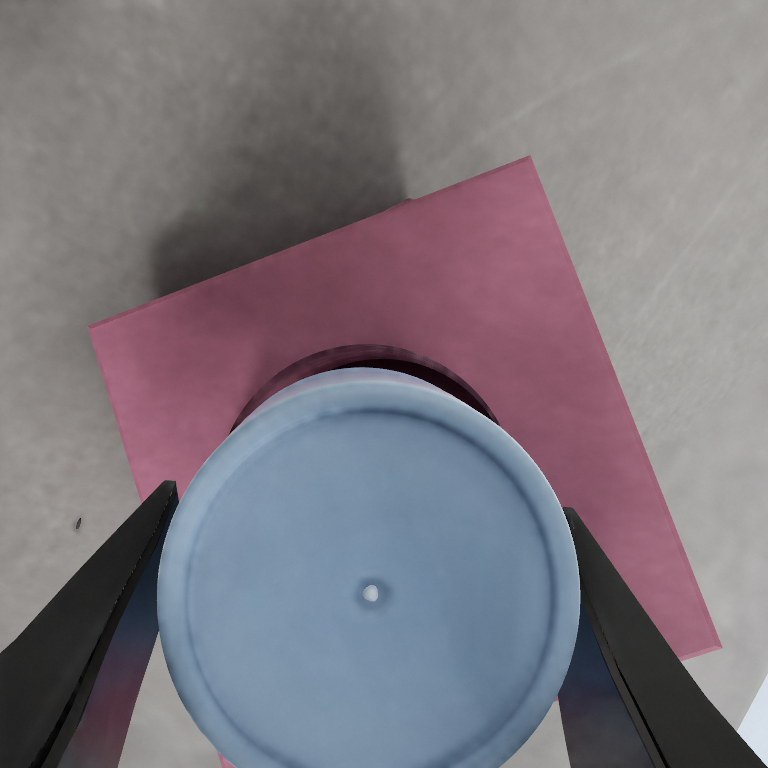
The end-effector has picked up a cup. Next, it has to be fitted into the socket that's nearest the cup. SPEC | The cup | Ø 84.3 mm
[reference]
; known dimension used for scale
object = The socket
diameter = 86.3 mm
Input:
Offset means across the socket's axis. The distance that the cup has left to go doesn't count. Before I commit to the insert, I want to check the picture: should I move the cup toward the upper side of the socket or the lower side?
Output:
Move it toward the upper side in the picture.
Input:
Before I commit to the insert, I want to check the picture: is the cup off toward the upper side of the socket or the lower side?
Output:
It's off toward the lower side in the picture.
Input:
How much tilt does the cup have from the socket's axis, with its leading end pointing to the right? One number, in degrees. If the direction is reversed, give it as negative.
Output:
-9.3
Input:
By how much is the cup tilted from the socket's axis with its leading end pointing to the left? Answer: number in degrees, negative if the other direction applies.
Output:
9.3
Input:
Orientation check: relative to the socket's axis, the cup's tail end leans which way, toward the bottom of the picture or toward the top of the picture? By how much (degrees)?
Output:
0.4 deg up
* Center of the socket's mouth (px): [363, 496]
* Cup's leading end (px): [362, 522]
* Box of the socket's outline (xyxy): [215, 344, 518, 653]
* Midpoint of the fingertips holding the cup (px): [371, 519]
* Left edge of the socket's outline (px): [215, 495]
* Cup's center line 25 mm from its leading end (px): [363, 532]
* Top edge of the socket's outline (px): [363, 344]
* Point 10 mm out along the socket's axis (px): [357, 498]
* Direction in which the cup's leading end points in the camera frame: [-0.04, 0.09, 1.00]
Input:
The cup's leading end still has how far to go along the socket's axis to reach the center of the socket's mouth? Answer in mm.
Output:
Can't tell exactly when looking along the axis: probably 0 to 17 mm. A side view would settle it.
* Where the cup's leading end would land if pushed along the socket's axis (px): [366, 520]
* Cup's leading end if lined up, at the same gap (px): [359, 498]
